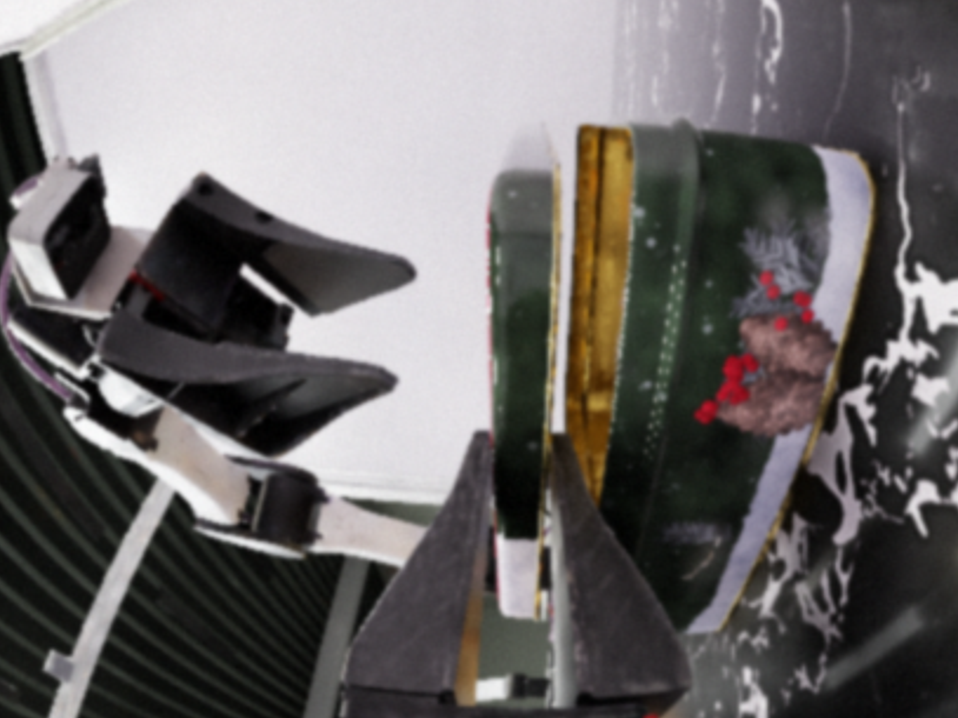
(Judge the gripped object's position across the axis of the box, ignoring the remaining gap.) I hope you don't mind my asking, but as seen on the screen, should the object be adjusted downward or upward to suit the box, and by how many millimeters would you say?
Upward, 2.4 mm
